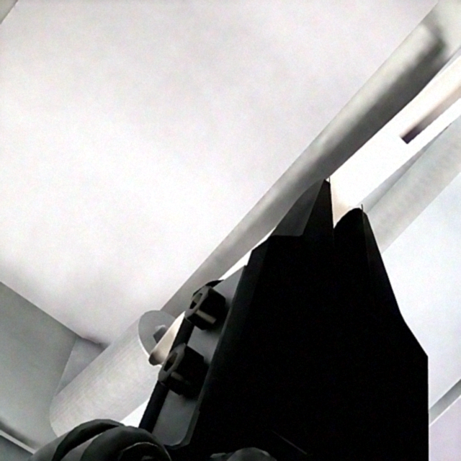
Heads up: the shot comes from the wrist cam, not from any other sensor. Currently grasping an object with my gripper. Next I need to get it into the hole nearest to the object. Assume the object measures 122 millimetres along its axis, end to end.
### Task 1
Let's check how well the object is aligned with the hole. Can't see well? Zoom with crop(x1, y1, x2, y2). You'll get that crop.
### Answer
crop(60, 280, 220, 440)
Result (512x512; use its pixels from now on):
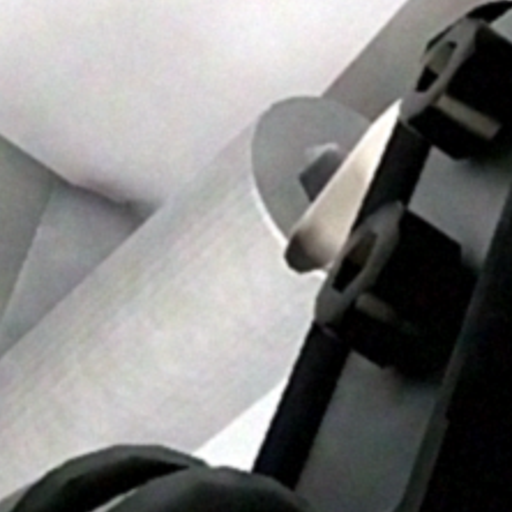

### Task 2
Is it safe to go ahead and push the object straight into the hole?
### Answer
No. Move the object 2 mm up in the image and 12 mm away from the camera. Then push it straight in.

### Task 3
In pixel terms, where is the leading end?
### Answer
[297, 259]

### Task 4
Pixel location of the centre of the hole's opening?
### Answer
[342, 188]

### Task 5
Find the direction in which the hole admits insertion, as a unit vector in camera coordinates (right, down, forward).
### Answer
[-0.65, 0.62, 0.44]

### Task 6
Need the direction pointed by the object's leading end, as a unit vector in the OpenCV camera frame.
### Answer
[-0.64, 0.63, 0.44]

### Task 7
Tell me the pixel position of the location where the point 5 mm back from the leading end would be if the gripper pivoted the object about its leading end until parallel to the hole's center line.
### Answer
[333, 228]

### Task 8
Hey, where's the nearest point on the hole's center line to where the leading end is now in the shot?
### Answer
[352, 180]

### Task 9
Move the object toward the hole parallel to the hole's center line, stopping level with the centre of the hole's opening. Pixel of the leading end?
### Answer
[287, 268]
